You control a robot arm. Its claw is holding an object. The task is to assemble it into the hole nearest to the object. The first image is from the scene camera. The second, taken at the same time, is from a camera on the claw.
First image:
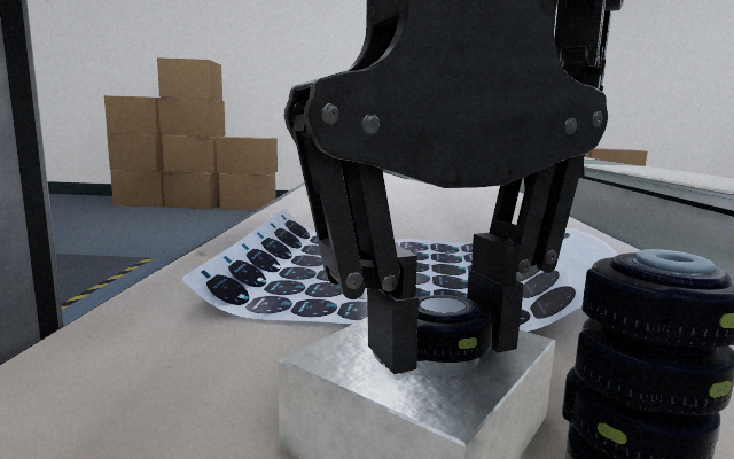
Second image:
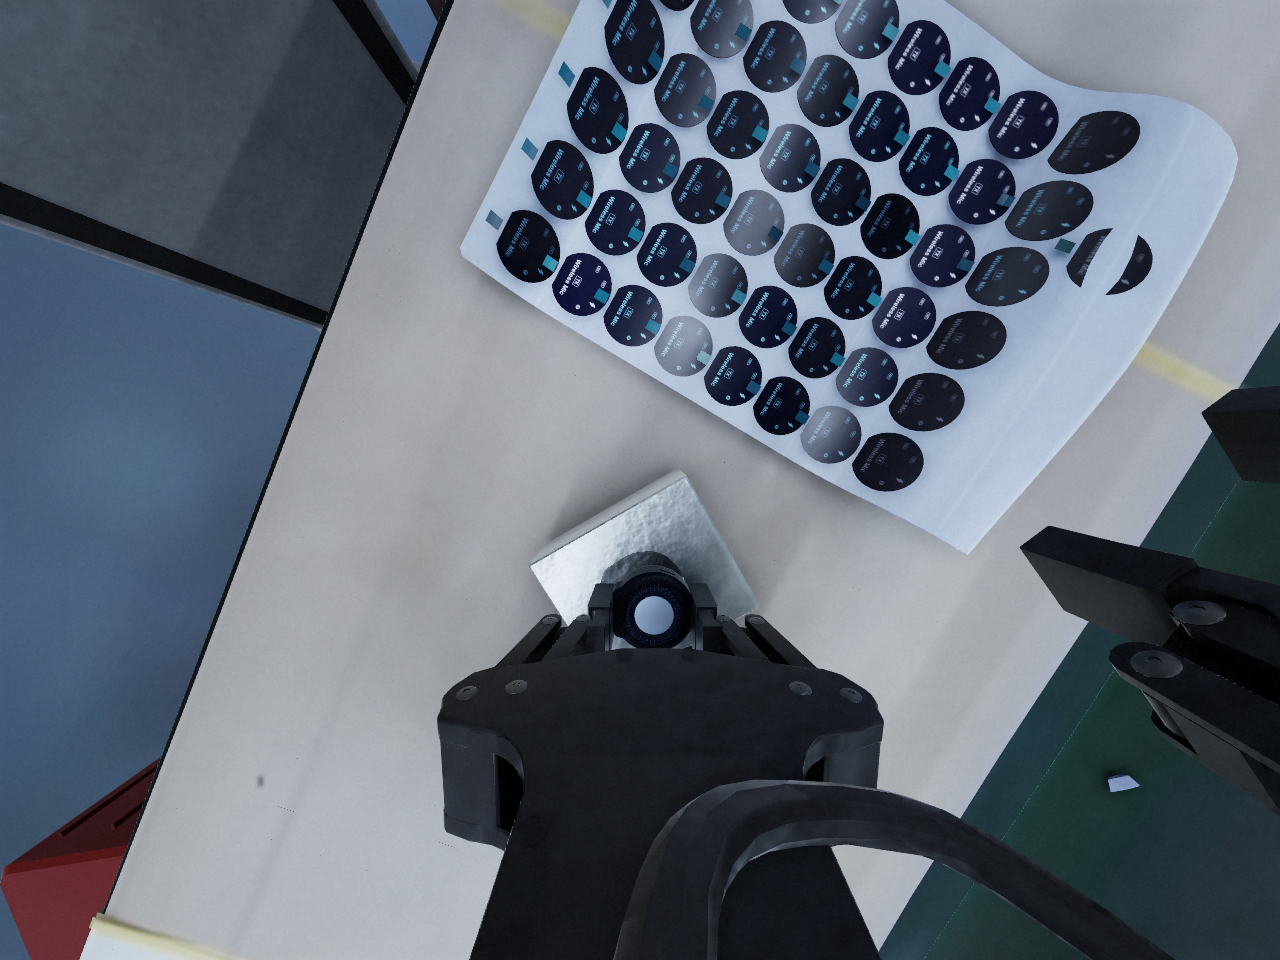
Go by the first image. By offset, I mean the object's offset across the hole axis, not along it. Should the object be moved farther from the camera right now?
Yes
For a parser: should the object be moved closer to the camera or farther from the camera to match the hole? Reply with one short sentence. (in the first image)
It should be moved farther from the camera.
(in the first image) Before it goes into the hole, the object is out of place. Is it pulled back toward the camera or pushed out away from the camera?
Pulled back
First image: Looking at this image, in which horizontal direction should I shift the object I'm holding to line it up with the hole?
To the left.
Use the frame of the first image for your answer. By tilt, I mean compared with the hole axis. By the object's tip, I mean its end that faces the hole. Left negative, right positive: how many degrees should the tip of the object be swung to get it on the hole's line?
-3°
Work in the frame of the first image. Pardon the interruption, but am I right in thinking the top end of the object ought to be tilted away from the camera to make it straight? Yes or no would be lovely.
No
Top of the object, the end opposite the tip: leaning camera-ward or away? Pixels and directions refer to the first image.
Away
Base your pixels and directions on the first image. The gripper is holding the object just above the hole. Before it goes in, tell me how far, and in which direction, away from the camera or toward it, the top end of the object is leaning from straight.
2 degrees, away from the camera
